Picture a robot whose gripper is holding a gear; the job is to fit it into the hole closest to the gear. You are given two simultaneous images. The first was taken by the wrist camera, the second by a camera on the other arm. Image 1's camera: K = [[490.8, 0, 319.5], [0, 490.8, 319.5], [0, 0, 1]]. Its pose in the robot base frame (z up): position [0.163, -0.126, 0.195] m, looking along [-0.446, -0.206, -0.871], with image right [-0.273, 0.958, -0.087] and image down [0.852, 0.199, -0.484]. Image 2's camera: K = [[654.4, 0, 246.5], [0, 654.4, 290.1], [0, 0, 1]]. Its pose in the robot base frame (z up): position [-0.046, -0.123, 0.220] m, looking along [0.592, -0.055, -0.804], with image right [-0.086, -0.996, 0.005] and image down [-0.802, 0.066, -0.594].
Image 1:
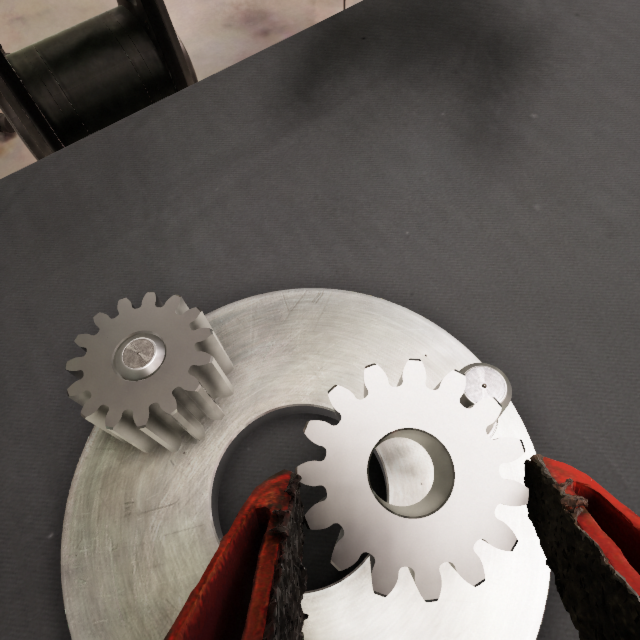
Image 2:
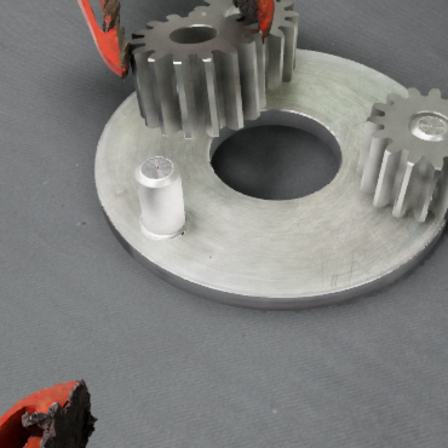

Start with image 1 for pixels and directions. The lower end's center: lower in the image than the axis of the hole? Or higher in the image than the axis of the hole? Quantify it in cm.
Lower, 0.09 cm

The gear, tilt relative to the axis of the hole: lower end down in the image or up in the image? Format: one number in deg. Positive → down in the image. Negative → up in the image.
-12

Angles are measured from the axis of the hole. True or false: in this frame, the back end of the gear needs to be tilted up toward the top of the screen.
True

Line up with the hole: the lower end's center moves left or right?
Left
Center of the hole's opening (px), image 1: (298, 490)
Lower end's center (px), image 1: (400, 471)
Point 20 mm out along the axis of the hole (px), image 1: (288, 475)
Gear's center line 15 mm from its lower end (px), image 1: (405, 471)
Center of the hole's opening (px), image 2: (275, 151)
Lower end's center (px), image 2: (203, 108)
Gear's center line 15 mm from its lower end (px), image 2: (197, 65)
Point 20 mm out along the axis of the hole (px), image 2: (277, 109)
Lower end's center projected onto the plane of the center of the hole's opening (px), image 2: (206, 167)
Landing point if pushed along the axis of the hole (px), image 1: (395, 492)
